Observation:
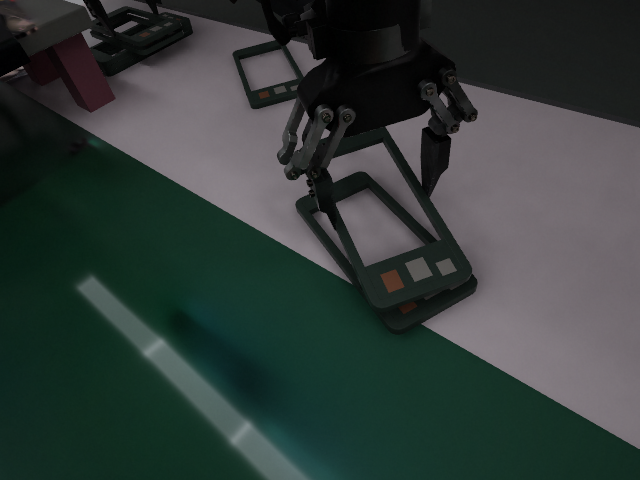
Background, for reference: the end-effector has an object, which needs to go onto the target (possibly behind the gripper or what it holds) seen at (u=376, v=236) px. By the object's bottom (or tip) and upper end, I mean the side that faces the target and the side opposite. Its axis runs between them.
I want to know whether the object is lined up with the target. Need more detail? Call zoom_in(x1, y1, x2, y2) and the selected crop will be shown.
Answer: zoom_in(170, 80, 540, 450)
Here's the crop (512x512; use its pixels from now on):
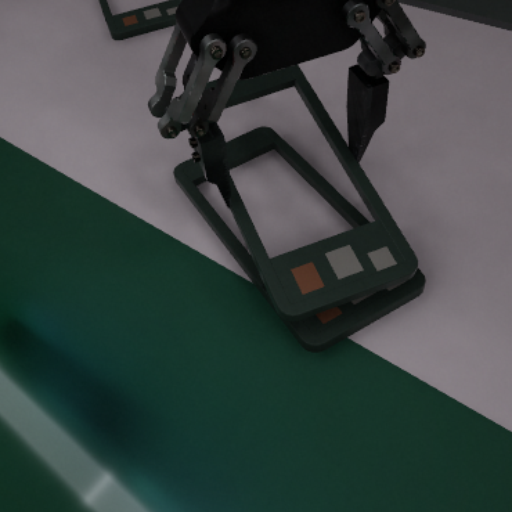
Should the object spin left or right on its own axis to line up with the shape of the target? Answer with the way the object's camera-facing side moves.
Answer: right
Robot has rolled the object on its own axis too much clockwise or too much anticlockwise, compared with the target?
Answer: clockwise
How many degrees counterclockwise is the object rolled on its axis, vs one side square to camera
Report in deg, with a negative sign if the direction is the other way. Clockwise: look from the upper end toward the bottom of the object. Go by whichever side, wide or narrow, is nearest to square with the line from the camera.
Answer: +26
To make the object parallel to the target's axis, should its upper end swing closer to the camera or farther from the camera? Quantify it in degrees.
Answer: 11 degrees farther
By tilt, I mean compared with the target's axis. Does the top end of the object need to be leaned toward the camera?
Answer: No
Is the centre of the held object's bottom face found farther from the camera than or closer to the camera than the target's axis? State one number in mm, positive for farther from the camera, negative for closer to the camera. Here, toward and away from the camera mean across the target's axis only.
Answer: +7.6
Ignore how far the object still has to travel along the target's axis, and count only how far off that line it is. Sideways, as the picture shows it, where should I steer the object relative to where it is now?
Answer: Further left
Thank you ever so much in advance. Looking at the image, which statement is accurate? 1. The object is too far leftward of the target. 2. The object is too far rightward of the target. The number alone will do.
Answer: 2
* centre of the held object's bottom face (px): (288, 177)
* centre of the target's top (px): (285, 217)
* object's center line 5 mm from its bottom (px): (288, 171)
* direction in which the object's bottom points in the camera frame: [0.08, 0.52, 0.85]
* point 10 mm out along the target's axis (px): (284, 205)
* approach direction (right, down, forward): [0.14, 0.67, 0.73]
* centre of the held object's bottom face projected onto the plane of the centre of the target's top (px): (289, 207)
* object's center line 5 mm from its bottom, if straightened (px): (287, 170)
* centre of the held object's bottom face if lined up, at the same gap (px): (283, 186)
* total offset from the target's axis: 8.2 mm
